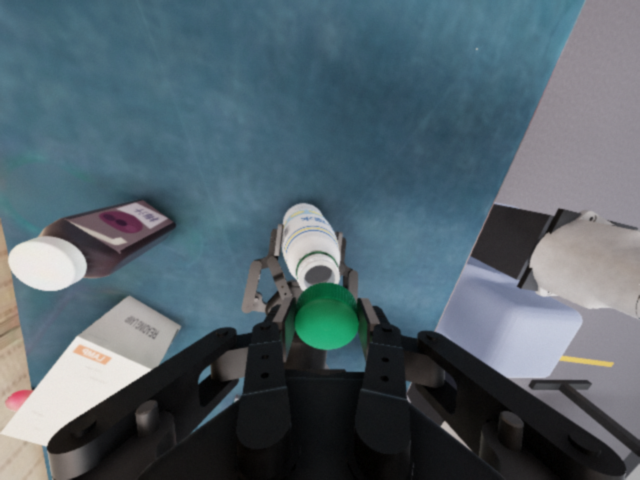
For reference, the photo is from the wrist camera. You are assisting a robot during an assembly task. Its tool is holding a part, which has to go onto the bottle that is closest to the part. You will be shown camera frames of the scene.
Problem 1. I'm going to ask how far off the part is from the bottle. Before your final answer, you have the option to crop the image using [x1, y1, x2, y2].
[260, 240, 400, 380]
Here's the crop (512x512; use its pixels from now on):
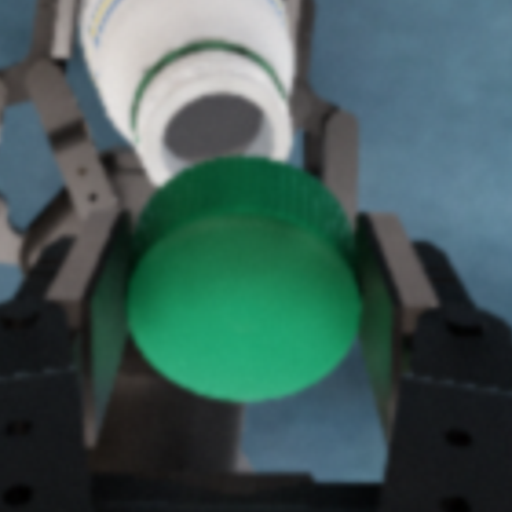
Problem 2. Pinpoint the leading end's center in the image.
x=243, y=250
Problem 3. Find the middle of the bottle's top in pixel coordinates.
x=218, y=145
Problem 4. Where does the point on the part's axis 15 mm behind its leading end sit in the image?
x=243, y=305
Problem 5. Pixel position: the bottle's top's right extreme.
x=291, y=123
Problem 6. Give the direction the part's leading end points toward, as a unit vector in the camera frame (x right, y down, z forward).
[0.03, -0.35, 0.94]
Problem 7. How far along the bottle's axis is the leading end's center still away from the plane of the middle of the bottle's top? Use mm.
33.7 mm
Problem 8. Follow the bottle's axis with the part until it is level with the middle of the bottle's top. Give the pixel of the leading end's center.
x=218, y=160
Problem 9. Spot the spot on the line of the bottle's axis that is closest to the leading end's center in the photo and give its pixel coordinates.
x=243, y=232
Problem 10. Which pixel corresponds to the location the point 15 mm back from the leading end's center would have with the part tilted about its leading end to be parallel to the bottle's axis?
x=257, y=303
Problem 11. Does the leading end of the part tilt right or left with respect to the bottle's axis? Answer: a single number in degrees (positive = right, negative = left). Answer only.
10
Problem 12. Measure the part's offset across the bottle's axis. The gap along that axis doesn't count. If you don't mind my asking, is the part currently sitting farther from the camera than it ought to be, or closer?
farther
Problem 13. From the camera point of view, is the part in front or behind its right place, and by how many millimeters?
Behind, 3.9 mm
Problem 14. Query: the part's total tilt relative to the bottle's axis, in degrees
10 degrees
